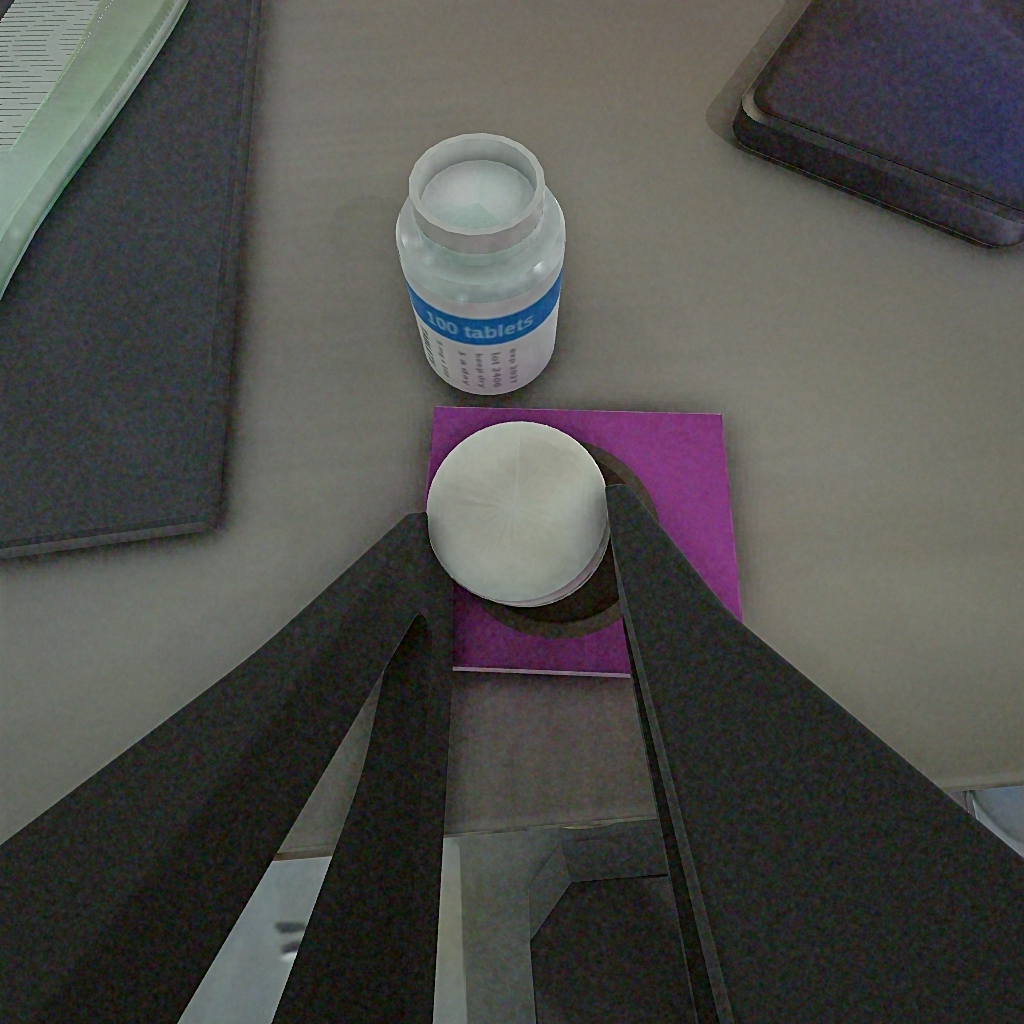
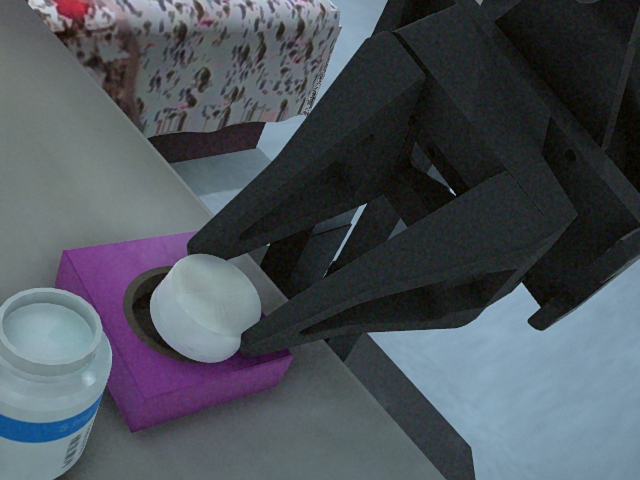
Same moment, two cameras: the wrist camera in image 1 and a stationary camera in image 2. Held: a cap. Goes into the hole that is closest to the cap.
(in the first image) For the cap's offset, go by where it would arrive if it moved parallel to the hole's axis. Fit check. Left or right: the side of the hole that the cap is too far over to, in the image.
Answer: Left

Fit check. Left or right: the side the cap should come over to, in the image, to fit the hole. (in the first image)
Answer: Right

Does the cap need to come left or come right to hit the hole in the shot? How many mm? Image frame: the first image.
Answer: Right, 5 mm

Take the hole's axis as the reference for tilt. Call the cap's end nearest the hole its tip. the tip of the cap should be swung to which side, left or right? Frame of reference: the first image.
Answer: left

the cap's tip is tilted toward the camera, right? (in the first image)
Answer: no
